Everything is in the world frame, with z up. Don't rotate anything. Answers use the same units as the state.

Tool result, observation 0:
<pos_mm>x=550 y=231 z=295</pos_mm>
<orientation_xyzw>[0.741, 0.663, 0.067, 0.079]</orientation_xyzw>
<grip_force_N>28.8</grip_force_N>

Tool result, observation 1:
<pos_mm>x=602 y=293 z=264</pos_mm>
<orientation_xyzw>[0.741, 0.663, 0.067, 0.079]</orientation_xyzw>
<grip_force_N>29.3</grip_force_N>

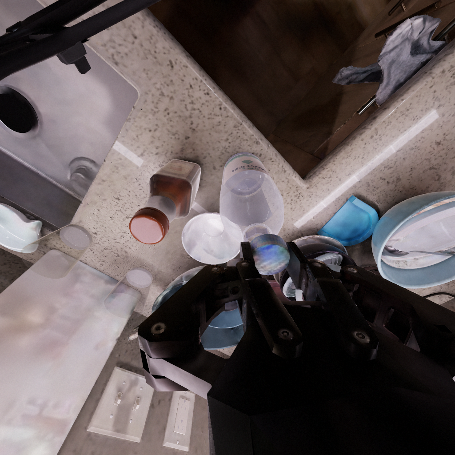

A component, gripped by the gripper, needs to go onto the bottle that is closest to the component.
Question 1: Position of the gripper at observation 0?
x=550 y=231 z=295

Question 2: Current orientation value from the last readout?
[0.741, 0.663, 0.067, 0.079]

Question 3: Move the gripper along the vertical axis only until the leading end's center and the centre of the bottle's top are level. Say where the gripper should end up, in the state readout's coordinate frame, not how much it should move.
x=602 y=293 z=250
